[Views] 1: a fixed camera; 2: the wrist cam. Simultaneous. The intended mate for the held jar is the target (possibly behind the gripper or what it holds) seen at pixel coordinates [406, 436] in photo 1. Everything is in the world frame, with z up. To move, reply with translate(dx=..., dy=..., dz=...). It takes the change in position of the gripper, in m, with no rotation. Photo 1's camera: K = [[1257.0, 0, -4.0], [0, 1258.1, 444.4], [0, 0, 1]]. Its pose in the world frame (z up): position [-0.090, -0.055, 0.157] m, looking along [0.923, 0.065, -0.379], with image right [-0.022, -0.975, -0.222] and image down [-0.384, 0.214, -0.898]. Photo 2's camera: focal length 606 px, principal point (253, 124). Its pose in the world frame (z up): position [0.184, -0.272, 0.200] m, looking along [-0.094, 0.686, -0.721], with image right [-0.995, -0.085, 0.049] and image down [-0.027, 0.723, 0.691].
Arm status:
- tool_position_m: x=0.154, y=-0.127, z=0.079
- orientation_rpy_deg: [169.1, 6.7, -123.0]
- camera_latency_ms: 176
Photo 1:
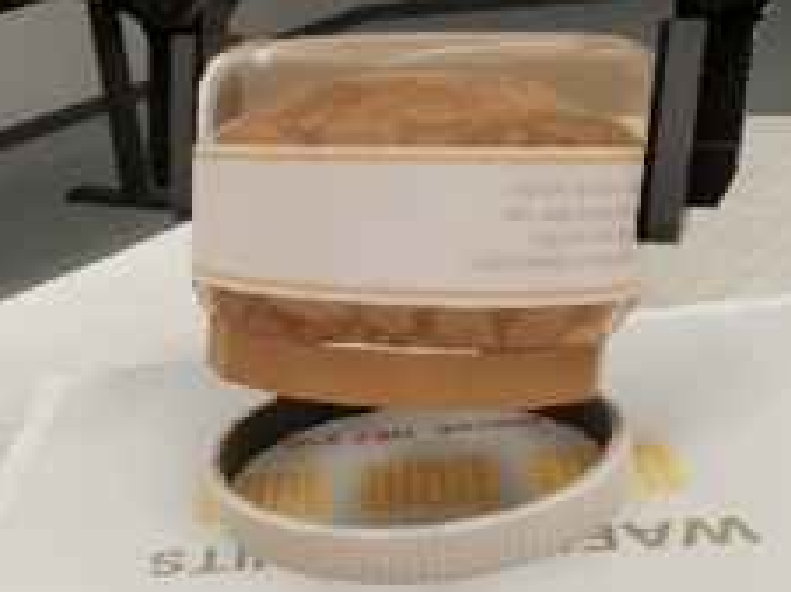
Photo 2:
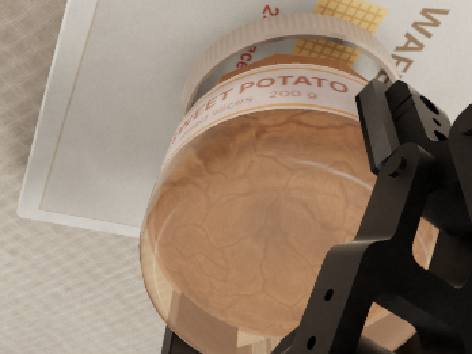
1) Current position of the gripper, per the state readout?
x=0.154, y=-0.127, z=0.079
